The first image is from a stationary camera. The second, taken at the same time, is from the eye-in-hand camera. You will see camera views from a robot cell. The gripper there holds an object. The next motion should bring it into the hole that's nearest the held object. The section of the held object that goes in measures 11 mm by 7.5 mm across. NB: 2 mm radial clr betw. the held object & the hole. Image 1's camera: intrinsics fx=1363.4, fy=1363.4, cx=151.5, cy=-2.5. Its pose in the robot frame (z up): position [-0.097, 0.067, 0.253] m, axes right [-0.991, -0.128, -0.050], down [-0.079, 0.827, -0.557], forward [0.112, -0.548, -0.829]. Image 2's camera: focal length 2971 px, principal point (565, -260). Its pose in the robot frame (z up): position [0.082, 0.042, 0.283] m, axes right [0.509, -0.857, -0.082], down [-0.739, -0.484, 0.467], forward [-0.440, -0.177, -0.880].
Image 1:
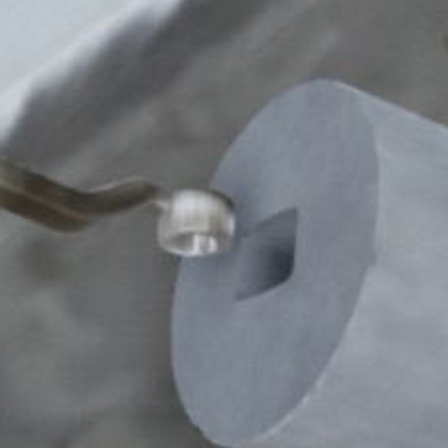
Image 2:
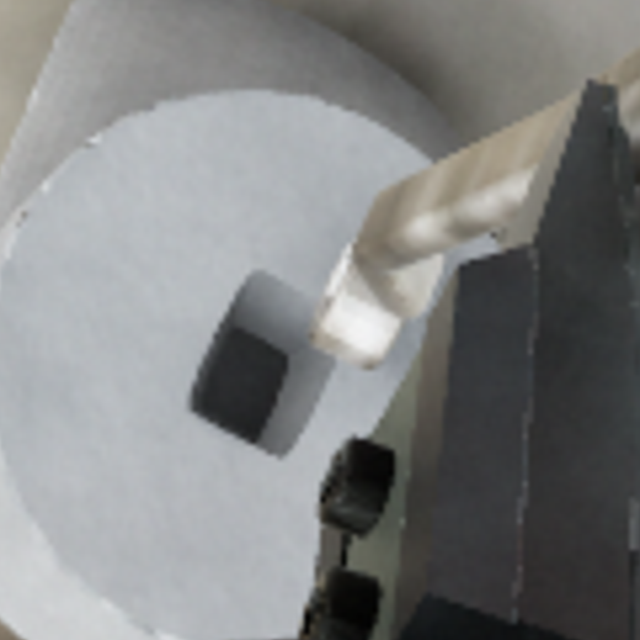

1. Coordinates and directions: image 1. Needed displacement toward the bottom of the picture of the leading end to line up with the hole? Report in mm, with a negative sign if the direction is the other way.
0.9

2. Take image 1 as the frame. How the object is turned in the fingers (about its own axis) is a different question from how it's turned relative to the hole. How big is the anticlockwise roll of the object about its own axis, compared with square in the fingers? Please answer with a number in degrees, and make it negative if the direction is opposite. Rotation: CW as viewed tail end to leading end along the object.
-6

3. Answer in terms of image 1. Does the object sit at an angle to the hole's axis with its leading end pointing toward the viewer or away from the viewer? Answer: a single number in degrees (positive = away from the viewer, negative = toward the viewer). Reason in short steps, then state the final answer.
Leading end at (227, 234)
30 mm back along its center line: (54, 161)
If it were straight, that would be at (45, 168)
The difference has a component of 5.2 px toward the viewer
At about 2.37 px/mm, that's 5.2 / 2.37 = 2.2 mm
Its tail end leans asin(2.2 / 30) = 4° that way, so its leading end points away from the viewer
Answer: 4

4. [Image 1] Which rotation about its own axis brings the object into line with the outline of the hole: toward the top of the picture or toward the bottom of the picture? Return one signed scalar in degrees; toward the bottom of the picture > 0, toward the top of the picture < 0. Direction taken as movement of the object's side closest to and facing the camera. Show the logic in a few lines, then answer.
Across its leading end, its midline runs from (225, 255) to (229, 212)
Matched to the hole, that would run from (224, 256) to (230, 212)
So it's rolled about 2° toward the top of the picture
Answer: 2

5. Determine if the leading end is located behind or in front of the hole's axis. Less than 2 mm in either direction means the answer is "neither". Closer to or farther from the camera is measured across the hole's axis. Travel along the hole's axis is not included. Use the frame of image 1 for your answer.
behind
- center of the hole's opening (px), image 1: (265, 254)
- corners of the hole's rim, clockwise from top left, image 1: (241, 231), (299, 202), (292, 280), (232, 305)
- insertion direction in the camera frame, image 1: [0.86, 0.37, 0.35]
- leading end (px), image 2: (350, 312)
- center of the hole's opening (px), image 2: (269, 363)
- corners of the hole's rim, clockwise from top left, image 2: (249, 263), (355, 321), (289, 465), (179, 406)
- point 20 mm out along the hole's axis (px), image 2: (338, 318)
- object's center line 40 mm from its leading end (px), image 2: (496, 248)
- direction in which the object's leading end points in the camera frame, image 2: [-0.36, 0.30, 0.88]
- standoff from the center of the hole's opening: 2.5 mm
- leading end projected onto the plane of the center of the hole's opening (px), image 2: (341, 317)
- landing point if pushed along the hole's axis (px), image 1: (241, 239)
